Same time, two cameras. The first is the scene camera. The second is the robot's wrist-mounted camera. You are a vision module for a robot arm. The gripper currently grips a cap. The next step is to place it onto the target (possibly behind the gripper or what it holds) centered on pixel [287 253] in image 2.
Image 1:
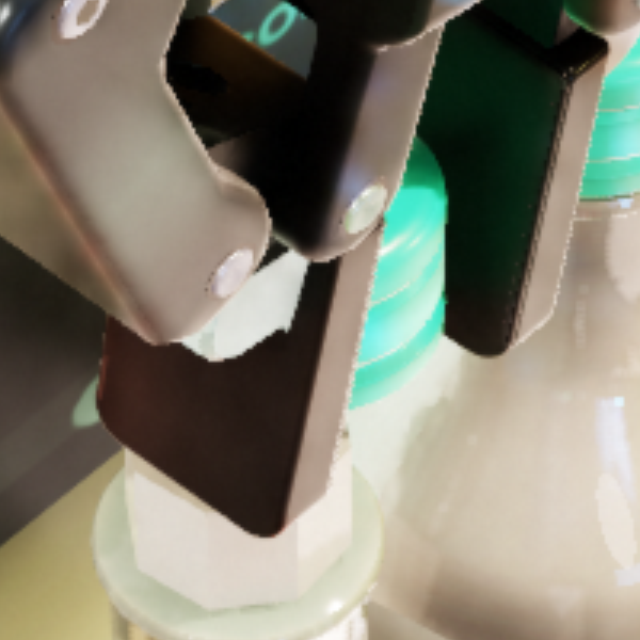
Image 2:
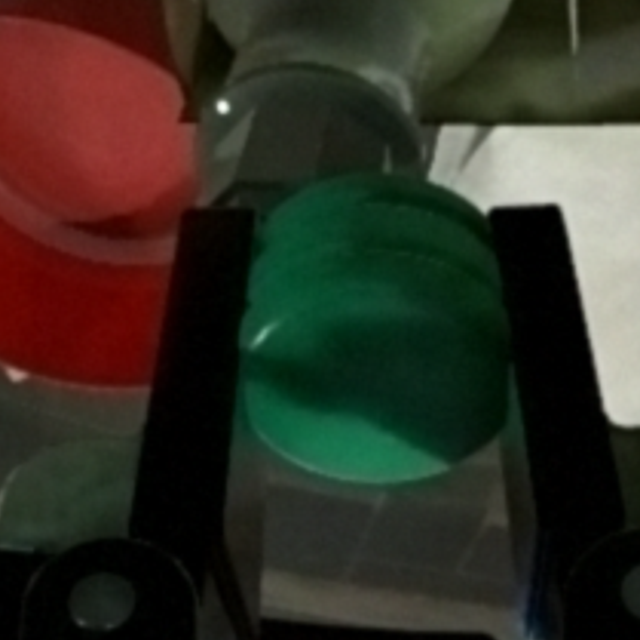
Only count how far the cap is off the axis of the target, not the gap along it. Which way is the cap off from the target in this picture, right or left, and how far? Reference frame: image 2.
Right, 9.3 mm
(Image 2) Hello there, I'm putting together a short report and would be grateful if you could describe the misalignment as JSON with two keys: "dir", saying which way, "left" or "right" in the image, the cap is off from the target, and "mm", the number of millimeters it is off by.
{"dir": "right", "mm": 9.3}
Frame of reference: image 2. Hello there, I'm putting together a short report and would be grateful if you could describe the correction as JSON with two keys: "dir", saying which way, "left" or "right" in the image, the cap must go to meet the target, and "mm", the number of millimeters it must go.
{"dir": "left", "mm": 9.3}
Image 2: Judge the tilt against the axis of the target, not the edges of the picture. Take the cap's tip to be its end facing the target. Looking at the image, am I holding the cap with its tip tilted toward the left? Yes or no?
Yes
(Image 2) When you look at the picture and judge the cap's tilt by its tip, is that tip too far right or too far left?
The tip is too far left.
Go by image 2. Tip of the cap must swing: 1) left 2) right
2
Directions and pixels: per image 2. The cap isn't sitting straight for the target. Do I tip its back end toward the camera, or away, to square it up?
Away
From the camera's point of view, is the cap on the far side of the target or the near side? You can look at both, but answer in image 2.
The near side
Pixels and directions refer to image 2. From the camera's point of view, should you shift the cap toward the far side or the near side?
The far side
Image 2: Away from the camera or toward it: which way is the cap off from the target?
toward
